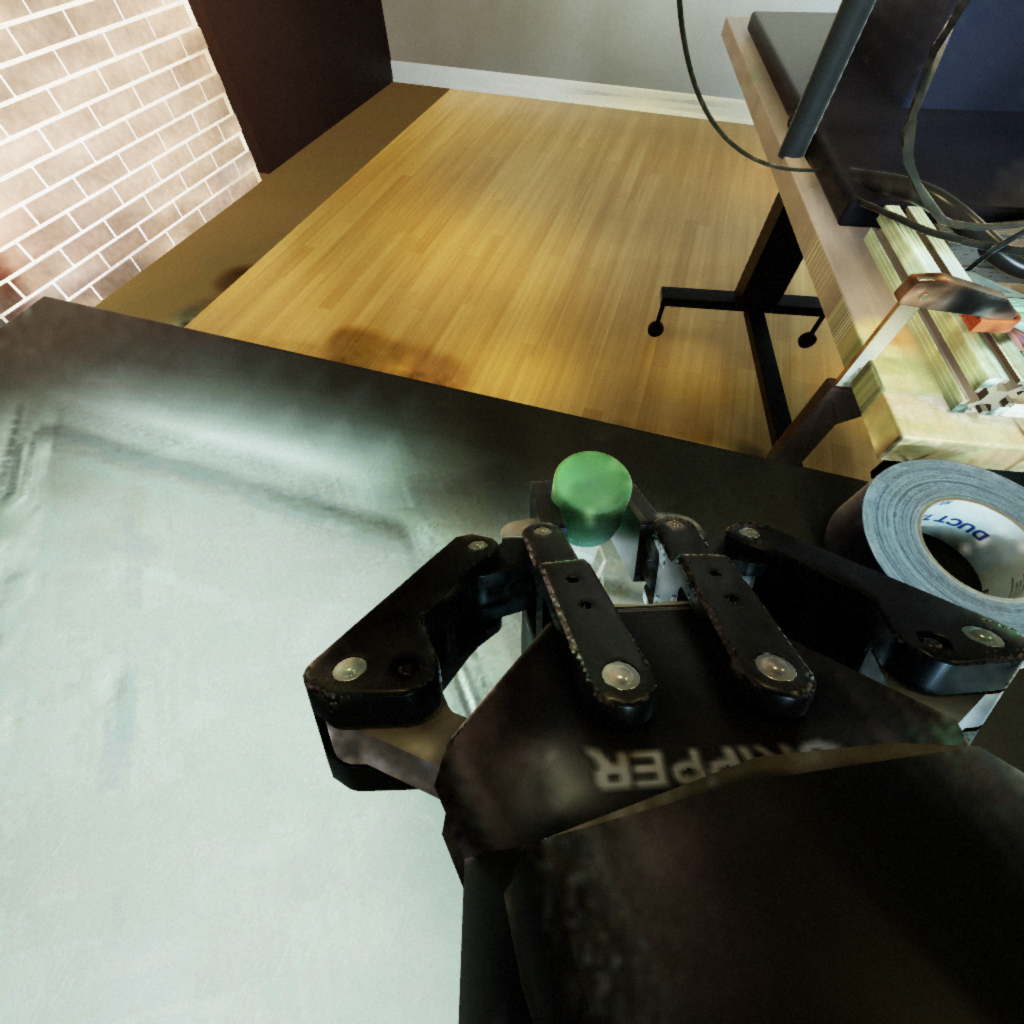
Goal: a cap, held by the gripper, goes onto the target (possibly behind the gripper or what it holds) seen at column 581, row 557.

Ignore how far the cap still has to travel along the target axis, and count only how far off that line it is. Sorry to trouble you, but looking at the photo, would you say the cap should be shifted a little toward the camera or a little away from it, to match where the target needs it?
toward
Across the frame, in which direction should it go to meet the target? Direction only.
right
